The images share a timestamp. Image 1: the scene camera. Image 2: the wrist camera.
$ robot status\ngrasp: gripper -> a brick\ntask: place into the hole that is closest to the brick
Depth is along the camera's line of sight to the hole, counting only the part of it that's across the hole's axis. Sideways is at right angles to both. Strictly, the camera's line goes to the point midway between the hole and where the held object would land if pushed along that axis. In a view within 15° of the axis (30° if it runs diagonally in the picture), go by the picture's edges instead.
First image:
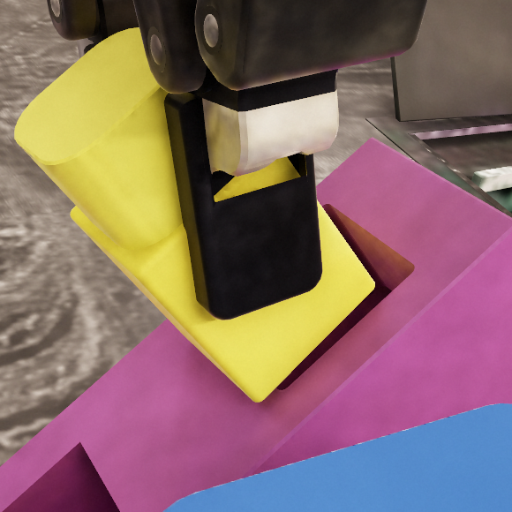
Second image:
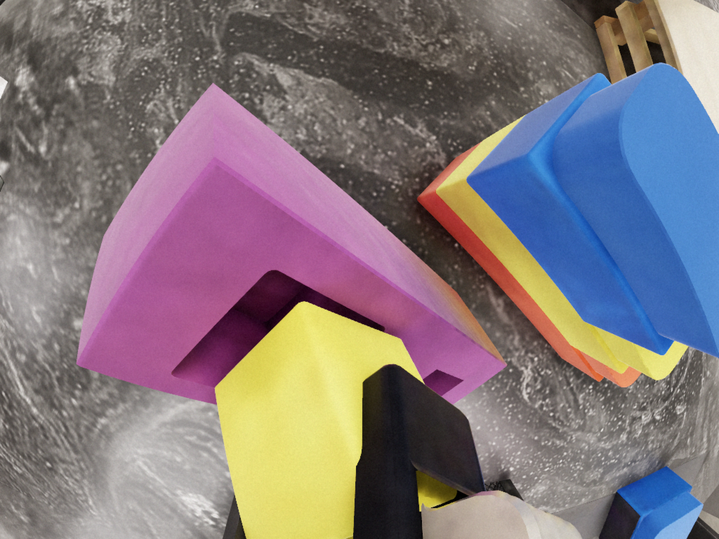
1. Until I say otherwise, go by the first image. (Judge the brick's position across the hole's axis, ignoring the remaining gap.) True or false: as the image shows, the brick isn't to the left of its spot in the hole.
False
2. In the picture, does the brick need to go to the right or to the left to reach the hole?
It needs to go to the right.
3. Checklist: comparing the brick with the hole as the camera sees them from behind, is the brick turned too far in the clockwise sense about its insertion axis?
No
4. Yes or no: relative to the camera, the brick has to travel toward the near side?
No
